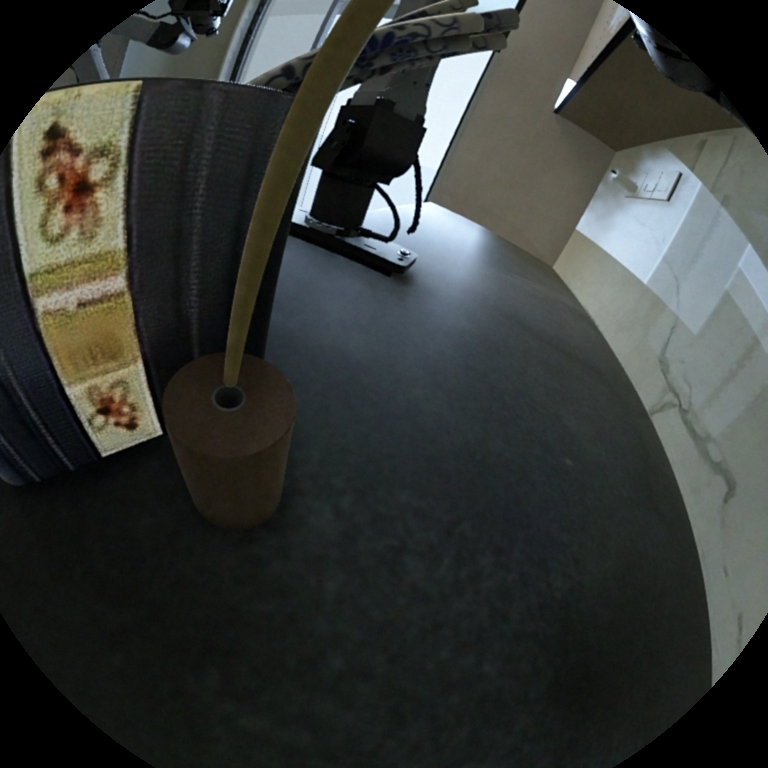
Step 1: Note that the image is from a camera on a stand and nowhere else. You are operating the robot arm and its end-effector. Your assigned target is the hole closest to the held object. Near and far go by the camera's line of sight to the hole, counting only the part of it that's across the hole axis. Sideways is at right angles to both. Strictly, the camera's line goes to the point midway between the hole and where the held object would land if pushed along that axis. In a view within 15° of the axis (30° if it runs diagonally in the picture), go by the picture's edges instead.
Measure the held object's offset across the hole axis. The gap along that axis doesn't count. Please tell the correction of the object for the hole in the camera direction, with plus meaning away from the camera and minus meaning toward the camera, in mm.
-2 mm
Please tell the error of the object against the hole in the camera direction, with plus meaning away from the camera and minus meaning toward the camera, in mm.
+2 mm
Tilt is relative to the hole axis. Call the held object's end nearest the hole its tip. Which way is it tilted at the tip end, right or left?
left
